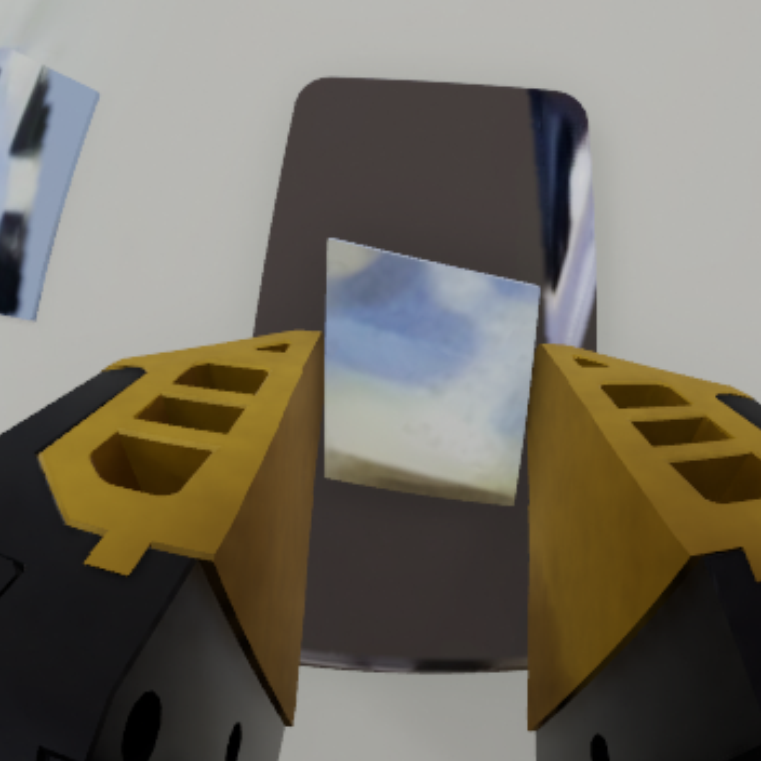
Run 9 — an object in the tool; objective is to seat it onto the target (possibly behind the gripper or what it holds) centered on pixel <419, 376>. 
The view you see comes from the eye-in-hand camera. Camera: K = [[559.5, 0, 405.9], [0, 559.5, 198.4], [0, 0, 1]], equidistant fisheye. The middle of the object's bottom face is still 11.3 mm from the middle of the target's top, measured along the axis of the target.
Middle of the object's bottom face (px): [424, 377]
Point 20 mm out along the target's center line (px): [418, 373]
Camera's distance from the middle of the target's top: 11.2 cm
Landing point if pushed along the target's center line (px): [425, 378]
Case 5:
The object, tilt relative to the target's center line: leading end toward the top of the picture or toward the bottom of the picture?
Up
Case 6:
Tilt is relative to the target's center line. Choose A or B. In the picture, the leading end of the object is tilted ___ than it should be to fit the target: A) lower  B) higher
B
